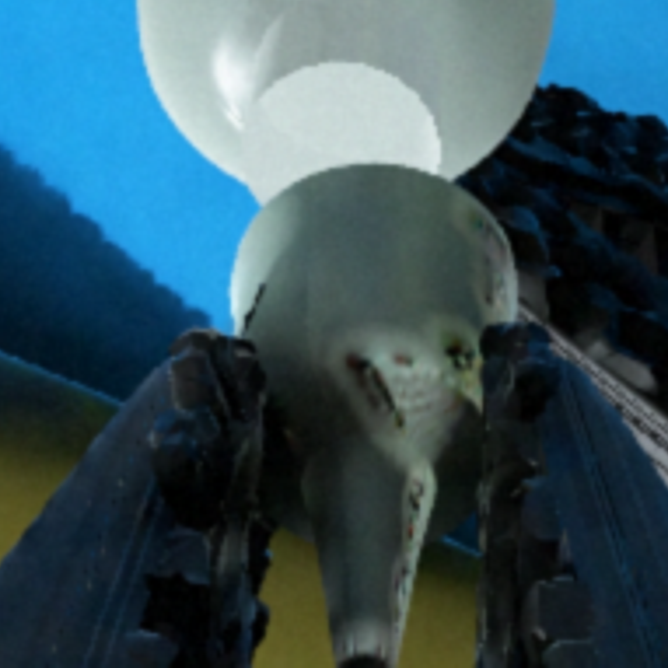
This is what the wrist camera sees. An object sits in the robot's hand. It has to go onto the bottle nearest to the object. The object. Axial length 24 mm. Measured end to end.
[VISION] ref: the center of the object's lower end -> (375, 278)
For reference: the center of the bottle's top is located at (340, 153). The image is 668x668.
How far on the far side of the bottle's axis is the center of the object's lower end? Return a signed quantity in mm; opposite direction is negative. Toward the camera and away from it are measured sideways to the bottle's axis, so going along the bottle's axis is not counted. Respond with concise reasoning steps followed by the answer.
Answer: Leading end at (375, 278), bottle at (340, 153)
Gap along the axis ≈ 4.8 mm
Pushed straight on, it lands at (378, 228)
Its miss has a component of 72.4 px away from the camera
Scale that way ≈ 16.47 px/mm
Offset = 72.4 / 16.47 = 4.4 mm
So: +4.4

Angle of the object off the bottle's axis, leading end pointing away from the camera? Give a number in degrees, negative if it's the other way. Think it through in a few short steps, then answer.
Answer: Leading end at (375, 278)
20 mm back along its center line: (364, 596)
If it were straight, that would be at (358, 545)
The difference has a component of 53.0 px away from the camera
At about 19.78 px/mm, that's 53.0 / 19.78 = 2.7 mm
Its tail end leans asin(2.7 / 20) = 8° that way, so its leading end points towards the camera
So: -8
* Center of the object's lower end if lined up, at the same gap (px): (335, 200)
